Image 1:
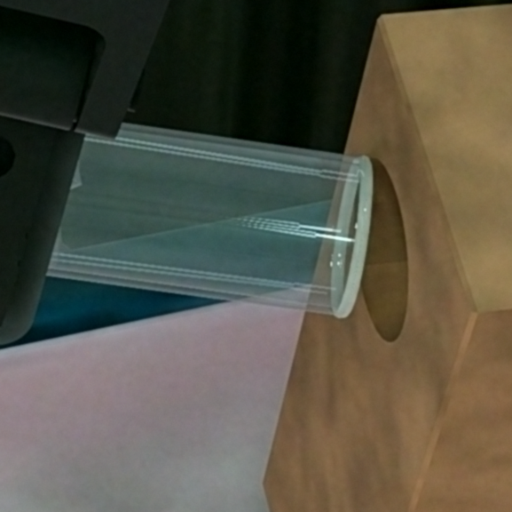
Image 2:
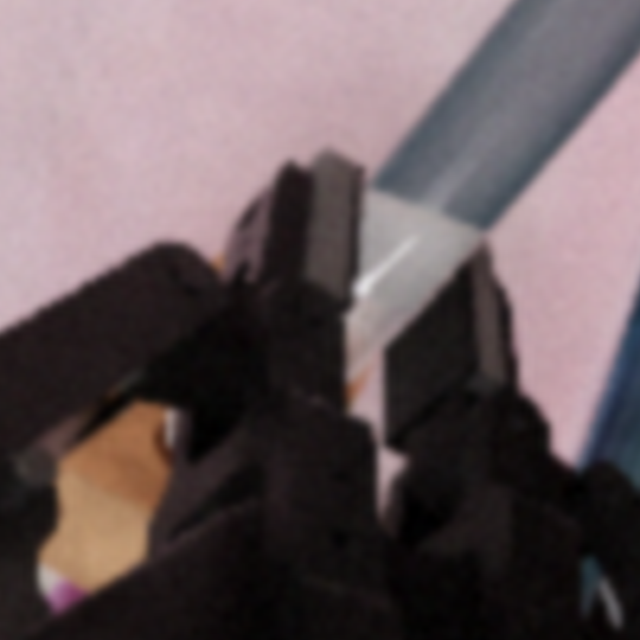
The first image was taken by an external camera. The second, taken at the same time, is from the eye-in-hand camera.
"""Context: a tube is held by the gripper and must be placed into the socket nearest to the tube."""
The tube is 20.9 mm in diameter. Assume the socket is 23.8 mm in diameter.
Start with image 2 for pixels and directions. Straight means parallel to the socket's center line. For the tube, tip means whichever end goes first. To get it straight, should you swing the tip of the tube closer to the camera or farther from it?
closer
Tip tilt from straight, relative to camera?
4° away from the camera.
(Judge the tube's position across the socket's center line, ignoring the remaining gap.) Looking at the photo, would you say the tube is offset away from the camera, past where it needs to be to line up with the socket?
No
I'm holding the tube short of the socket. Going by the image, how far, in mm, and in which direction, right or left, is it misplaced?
0.7 mm, left
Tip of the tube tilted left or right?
Left
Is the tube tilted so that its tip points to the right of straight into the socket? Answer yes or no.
no
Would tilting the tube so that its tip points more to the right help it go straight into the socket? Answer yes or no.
yes
